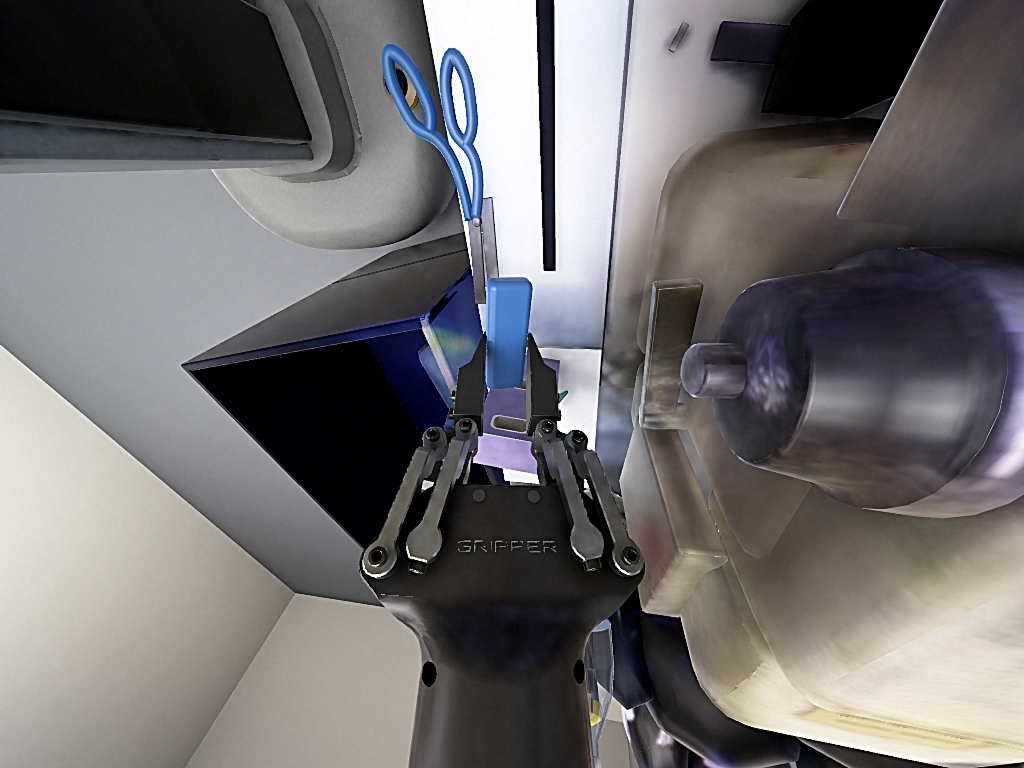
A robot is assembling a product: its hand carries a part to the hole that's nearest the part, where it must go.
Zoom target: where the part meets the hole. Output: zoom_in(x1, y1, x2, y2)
zoom_in(400, 240, 660, 500)
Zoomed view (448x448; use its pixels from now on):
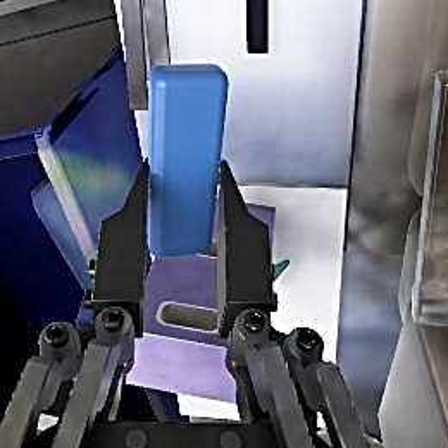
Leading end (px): (179, 250)
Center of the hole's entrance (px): (190, 317)
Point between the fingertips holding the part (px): (183, 161)
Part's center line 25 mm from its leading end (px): (182, 193)
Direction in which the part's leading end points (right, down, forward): [-0.06, 0.78, 0.63]
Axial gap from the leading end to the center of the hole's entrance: 33 mm
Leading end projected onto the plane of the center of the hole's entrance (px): (173, 315)
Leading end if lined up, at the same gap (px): (197, 252)

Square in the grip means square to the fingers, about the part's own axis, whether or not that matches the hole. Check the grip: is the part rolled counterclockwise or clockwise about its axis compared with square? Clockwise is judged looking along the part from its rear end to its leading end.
Counterclockwise

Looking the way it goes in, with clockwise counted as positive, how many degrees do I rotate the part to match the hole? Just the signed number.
+24

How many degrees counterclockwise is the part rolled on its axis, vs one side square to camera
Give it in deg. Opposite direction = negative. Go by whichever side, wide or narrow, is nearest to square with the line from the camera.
16
